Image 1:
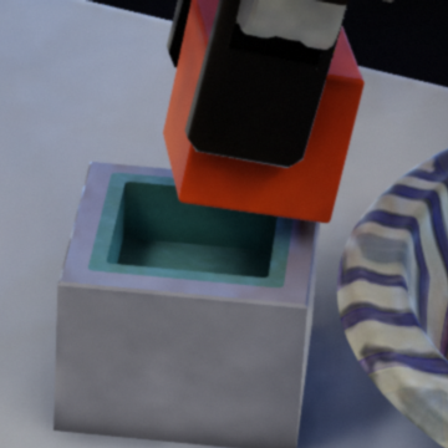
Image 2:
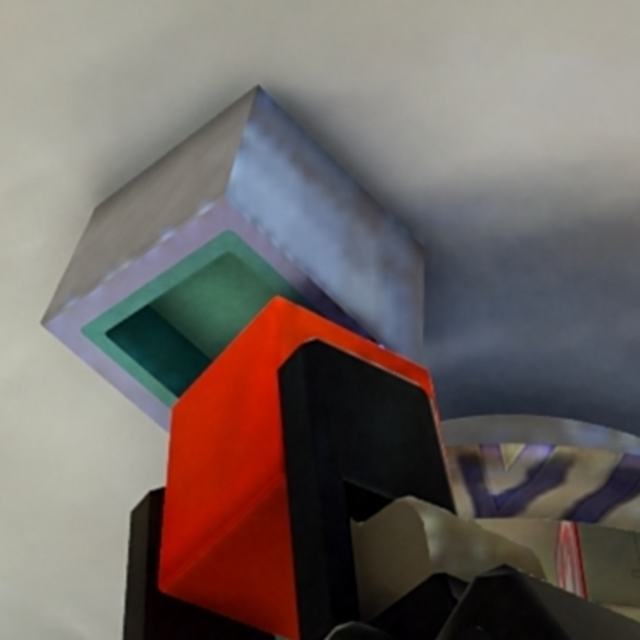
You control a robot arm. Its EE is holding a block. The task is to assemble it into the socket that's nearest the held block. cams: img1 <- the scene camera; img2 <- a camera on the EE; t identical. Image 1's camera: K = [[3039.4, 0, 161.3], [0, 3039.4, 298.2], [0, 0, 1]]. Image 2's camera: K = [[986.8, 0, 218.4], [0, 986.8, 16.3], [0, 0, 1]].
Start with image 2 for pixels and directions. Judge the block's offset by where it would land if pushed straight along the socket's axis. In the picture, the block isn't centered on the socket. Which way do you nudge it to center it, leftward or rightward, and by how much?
Leftward, 12.3 mm
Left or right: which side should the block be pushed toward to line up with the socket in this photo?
left
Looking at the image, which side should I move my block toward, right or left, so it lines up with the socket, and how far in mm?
Left, 12.3 mm
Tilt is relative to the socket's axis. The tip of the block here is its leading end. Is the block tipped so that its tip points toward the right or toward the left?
Its tip points toward the left.
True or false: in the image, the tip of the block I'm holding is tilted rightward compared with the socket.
False
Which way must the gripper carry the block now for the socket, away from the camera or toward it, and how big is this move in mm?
Away from the camera, 2.3 mm.
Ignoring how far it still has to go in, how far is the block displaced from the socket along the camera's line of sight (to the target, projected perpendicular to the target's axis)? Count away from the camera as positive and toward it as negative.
-2.3 mm
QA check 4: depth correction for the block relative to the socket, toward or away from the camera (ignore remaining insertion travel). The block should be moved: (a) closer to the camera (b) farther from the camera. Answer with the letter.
b
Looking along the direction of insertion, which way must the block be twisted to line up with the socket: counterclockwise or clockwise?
clockwise
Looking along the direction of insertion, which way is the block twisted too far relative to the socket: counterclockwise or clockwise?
counterclockwise
